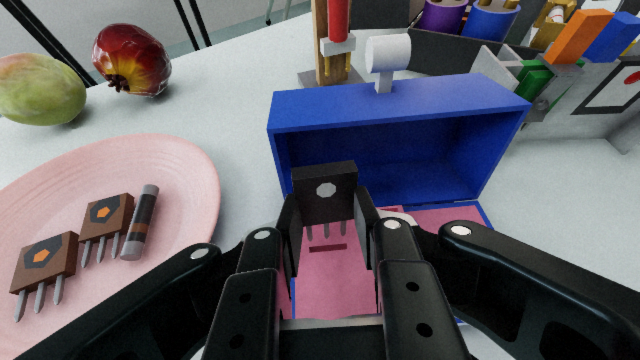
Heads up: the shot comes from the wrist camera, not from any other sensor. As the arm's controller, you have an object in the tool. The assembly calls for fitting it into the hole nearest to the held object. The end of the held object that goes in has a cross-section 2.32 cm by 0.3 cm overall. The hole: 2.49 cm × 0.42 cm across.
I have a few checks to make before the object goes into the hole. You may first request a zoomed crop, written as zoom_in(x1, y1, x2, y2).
zoom_in(230, 120, 370, 260)
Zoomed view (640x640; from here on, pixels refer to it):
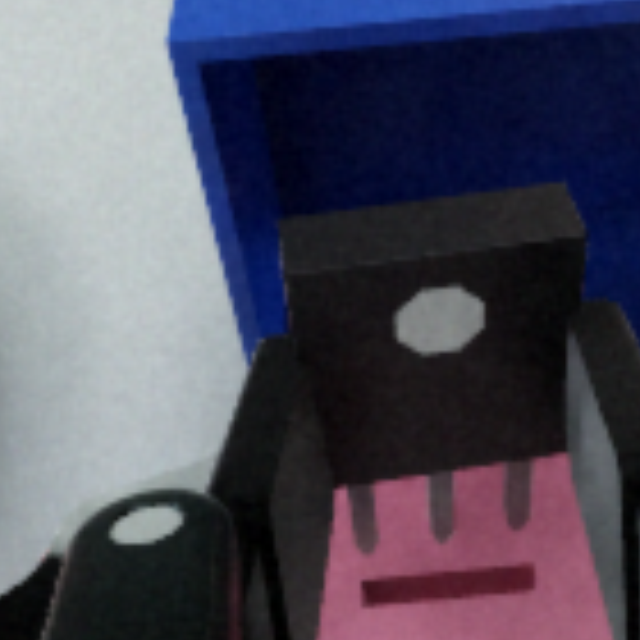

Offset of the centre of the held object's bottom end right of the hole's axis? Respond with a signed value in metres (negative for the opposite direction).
0.000

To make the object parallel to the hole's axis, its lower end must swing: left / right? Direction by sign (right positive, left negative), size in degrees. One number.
0.9

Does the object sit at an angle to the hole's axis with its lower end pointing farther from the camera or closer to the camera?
closer

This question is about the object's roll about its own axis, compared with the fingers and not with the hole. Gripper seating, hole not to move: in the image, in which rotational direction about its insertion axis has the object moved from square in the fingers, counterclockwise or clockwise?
Counterclockwise

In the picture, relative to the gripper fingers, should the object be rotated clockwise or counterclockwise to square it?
It should be rotated clockwise.

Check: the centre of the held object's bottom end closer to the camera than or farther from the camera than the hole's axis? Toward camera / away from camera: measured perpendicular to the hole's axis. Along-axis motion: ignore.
farther

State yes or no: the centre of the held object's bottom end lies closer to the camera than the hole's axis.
no

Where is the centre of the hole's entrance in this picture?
(448, 585)

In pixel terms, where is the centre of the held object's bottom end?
(442, 540)

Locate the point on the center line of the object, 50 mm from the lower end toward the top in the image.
(430, 255)

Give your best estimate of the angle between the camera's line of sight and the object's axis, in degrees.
34.3°

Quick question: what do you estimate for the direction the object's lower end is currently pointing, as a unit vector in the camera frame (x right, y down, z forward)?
[0.04, 0.75, 0.67]

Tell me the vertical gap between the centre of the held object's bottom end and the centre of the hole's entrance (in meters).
0.013 m

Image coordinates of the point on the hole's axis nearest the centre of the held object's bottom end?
(446, 549)

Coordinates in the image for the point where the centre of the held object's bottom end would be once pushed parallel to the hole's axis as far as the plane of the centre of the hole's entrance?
(444, 577)

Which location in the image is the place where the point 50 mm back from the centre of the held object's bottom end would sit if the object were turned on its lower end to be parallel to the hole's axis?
(428, 330)
